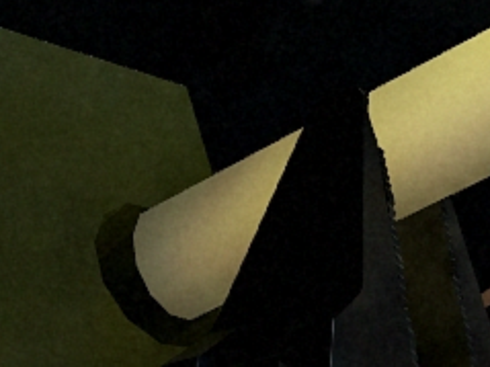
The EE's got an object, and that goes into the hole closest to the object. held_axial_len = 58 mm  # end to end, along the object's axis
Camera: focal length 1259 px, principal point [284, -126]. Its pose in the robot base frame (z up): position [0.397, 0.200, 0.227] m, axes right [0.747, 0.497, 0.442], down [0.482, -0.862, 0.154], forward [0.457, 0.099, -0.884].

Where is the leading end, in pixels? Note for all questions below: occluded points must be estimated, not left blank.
[172, 262]
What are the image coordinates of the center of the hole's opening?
[159, 273]
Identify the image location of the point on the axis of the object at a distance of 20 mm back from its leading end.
[304, 195]
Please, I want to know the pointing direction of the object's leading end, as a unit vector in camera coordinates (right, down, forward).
[-0.79, 0.49, 0.37]
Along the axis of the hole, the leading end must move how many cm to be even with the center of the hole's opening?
0.3 cm
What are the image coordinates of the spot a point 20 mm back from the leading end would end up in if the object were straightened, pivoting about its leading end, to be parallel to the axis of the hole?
[284, 169]
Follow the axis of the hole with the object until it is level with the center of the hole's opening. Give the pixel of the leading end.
[157, 274]
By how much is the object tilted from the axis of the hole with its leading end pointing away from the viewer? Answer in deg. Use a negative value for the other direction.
-1
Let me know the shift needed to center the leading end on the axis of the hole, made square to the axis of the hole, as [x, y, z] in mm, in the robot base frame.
[0.2, 0.1, -0.2]
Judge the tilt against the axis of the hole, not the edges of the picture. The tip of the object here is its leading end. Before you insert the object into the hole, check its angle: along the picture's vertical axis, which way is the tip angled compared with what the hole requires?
Up
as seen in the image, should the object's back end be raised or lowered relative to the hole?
it should be raised.
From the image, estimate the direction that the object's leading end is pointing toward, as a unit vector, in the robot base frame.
[-0.18, -0.78, -0.60]
